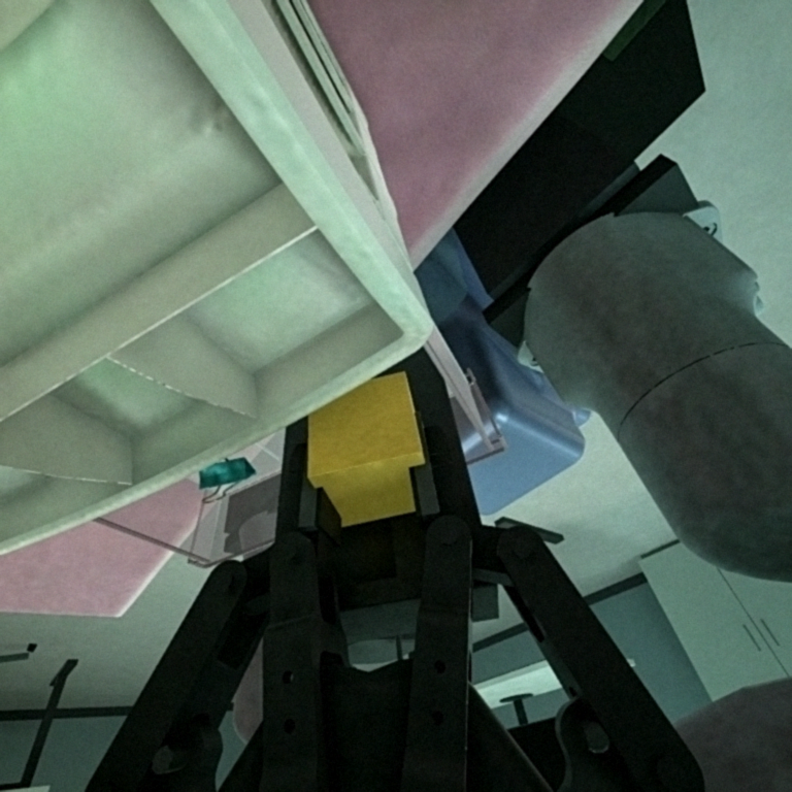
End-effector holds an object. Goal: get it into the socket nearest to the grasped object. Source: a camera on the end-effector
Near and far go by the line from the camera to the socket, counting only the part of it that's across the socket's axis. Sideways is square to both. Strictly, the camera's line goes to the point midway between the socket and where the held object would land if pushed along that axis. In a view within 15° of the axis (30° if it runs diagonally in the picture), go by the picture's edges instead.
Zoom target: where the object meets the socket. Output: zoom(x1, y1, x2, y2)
zoom(300, 300, 650, 650)
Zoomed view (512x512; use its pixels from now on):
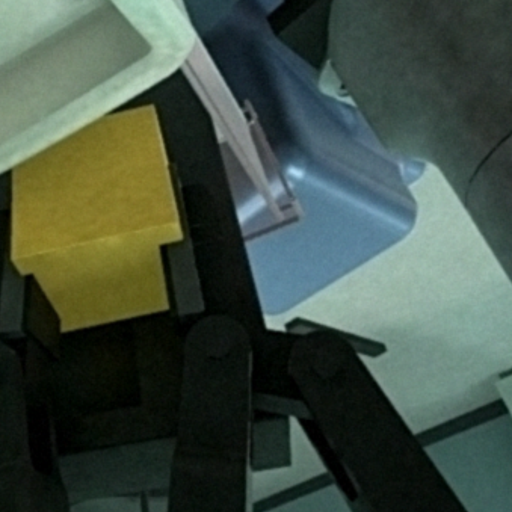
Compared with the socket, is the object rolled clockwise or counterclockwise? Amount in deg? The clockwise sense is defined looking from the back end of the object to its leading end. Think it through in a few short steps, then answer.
Across its leading end, its midline runs from (56, 271) to (186, 242)
Matched to the socket, that would run from (56, 269) to (186, 244)
So it's rolled about 2° counterclockwise
So: 2° counterclockwise
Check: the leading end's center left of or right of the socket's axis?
Right
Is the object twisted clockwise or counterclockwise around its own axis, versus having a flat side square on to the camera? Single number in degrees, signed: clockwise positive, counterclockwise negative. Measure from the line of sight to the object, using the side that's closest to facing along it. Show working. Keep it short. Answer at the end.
Across its leading end, its midline runs from (56, 271) to (186, 242)
Square to the camera, that would run from (59, 283) to (182, 231)
So it's rolled about 13° clockwise
So: 13
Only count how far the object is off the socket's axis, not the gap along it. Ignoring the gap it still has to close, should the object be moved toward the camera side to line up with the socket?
Yes
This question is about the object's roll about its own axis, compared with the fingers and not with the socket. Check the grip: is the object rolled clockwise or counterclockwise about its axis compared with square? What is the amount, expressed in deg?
6° counterclockwise
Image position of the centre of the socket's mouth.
(61, 341)
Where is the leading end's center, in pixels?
(121, 257)
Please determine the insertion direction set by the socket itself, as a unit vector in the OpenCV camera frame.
[0.19, 0.66, 0.73]
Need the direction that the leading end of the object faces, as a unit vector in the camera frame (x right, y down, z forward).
[0.19, 0.65, 0.73]
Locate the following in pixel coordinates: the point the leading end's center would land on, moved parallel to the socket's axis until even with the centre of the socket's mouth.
(123, 262)
